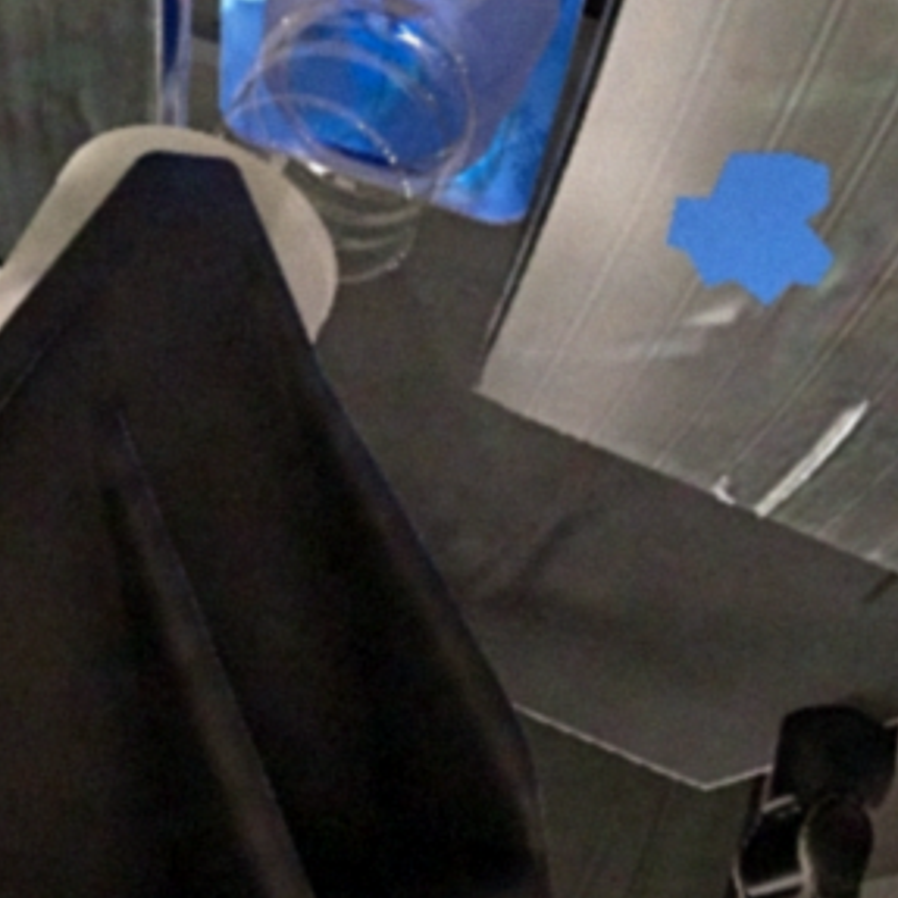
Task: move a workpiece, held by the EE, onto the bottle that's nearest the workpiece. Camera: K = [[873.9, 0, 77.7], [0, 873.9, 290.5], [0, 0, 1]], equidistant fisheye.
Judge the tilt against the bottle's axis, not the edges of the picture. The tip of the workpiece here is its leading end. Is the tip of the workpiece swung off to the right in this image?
No.
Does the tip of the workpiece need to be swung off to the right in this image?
Yes.
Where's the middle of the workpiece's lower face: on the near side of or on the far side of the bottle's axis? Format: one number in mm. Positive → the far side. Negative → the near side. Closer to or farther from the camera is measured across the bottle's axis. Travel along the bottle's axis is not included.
4.1
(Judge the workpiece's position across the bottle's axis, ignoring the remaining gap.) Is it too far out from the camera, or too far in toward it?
Too far out from the camera, 4.1 mm.
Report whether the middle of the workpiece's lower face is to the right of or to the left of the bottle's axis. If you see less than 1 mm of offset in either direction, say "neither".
left
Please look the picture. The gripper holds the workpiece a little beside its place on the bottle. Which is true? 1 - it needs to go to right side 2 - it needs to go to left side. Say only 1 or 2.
1
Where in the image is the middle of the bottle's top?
x=306, y=198
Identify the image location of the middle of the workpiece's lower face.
x=193, y=244
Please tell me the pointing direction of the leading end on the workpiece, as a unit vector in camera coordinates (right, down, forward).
[0.44, -0.71, 0.55]
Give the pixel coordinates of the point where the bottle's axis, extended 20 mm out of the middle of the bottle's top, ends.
x=253, y=291
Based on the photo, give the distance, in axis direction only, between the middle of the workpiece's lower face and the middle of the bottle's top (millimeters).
15.2
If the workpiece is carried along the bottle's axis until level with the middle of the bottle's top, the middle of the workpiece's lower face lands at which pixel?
x=237, y=178
